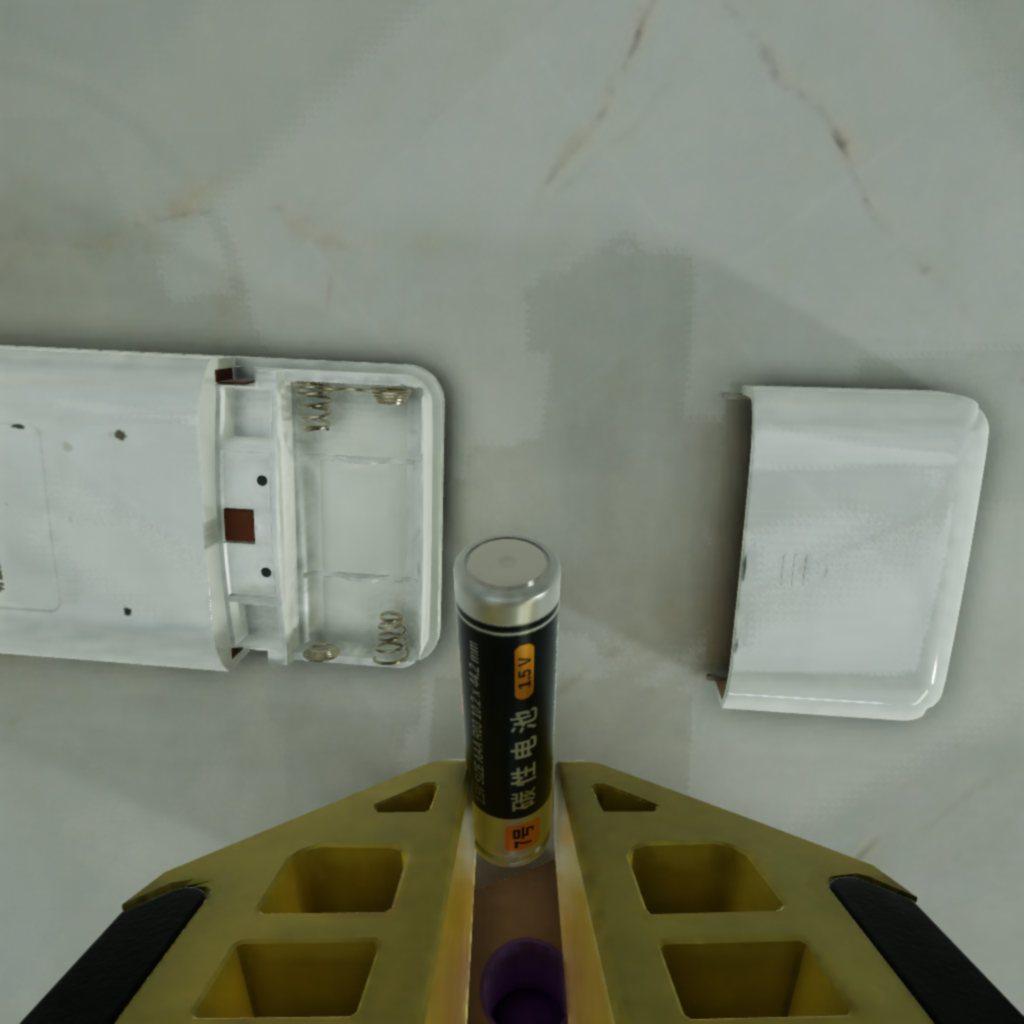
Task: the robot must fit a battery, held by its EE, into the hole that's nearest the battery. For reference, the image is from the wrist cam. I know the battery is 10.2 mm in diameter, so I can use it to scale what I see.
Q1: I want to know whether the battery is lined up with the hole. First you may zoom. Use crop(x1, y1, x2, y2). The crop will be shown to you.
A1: crop(280, 534, 770, 1024)
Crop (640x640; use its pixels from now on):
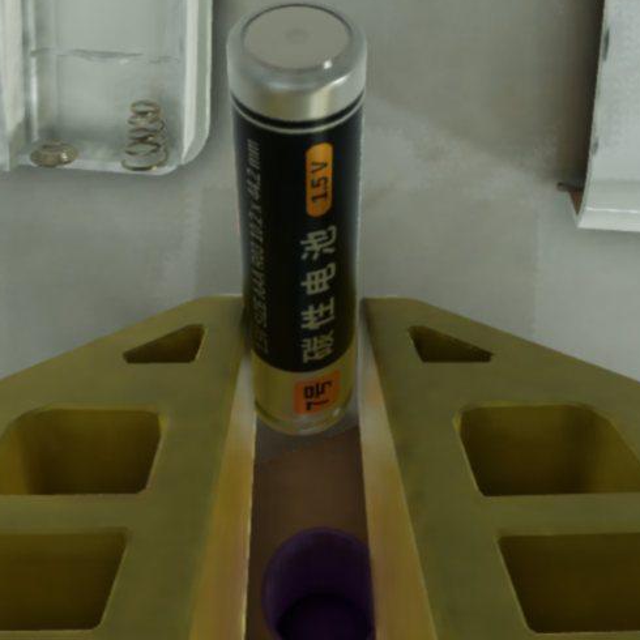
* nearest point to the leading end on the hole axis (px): [323, 472]
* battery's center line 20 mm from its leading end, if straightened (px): [297, 263]
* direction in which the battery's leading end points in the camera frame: [0.01, 0.83, 0.56]
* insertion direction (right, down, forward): [0.01, 0.82, 0.57]
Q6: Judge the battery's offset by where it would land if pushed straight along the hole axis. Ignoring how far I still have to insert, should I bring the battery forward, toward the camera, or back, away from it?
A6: I should bring it forward.
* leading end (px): [301, 395]
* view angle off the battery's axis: 32 degrees
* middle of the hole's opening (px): [323, 592]
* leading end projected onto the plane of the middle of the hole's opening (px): [304, 518]
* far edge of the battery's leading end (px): [300, 350]
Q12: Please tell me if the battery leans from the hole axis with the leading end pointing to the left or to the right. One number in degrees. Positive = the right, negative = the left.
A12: 0
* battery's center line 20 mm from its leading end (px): [299, 260]
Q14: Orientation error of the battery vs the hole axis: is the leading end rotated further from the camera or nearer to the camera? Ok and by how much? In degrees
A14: nearer, 1 degree
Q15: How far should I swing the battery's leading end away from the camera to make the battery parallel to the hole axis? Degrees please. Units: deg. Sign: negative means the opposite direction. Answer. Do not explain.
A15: 1
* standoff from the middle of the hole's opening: 25 mm
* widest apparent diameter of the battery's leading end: 101 px
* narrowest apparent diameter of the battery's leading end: 93 px
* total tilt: 1 degree
